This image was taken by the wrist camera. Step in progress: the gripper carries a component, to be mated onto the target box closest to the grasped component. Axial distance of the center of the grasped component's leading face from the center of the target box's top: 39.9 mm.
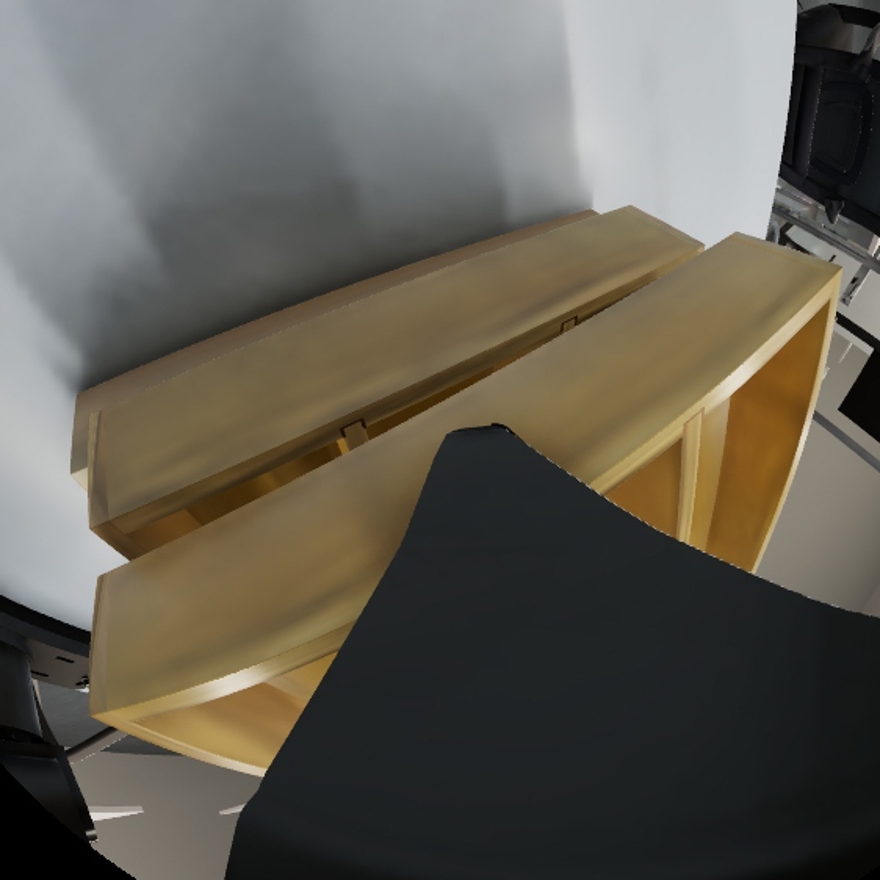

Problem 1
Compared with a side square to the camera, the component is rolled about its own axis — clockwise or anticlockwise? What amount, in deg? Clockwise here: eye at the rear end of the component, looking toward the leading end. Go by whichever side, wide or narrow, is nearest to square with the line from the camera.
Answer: 4.5° clockwise
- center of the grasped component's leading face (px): [545, 606]
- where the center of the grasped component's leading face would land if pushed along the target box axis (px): [491, 540]
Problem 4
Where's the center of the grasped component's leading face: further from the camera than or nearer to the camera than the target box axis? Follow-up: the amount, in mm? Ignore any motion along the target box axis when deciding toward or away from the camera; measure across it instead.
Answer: Hard to tell from this view: probably between 12 mm nearer and 2 mm nearer. A closer look or another angle would help.
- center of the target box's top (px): [481, 550]
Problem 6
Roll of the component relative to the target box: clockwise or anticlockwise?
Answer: anticlockwise
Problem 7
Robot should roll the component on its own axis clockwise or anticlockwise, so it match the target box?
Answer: clockwise
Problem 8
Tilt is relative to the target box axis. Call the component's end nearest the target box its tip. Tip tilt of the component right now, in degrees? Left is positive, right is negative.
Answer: -2.4°
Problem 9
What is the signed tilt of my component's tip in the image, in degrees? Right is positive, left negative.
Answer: 2.4°
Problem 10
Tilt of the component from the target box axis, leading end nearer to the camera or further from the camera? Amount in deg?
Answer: 14.4° further
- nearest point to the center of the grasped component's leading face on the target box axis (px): [533, 616]
